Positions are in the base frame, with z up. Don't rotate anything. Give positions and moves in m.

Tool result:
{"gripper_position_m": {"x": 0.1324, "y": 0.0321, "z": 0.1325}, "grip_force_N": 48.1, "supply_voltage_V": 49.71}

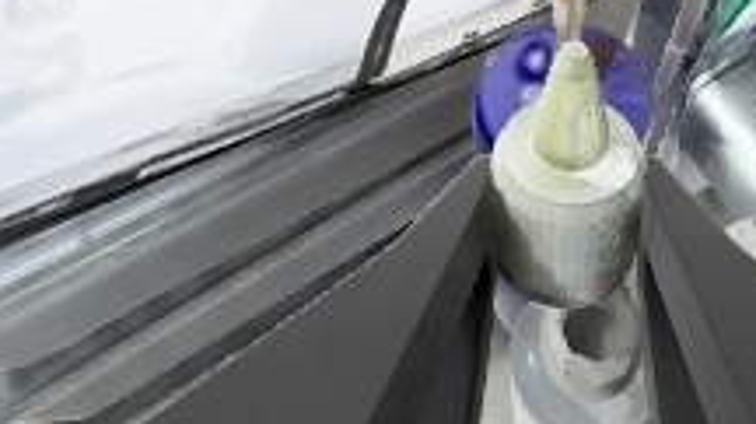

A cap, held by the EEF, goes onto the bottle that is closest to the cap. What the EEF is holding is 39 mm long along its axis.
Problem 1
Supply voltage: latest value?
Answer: 49.71 V
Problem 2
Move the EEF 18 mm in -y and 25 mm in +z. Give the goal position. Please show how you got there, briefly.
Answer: Now at {"x": 0.1324, "y": 0.0321, "z": 0.1325}
Move by {"x": 0.0000, "y": -0.0180, "z": 0.0250}
x: 0.1324 + 0.0000 = 0.1324
y: 0.0321 - 0.0180 = 0.0141
z: 0.1325 + 0.0250 = 0.1575
Final answer: {"x": 0.1324, "y": 0.0141, "z": 0.1575}
